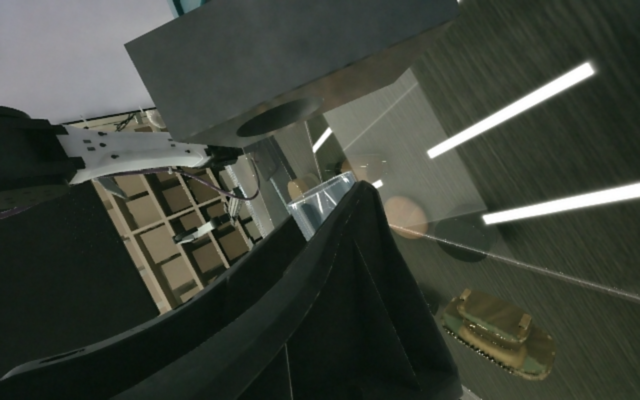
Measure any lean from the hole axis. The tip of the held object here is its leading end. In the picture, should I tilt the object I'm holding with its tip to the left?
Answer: No
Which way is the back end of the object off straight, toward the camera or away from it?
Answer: Toward the camera, by 3°.
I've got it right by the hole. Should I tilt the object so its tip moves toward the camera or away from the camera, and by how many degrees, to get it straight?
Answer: Tip toward the camera, 3°
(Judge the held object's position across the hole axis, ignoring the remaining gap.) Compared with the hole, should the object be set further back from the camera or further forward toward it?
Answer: Further forward
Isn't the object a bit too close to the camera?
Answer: No
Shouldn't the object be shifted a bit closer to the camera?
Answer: Yes
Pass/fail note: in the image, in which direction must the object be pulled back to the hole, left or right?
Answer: Left
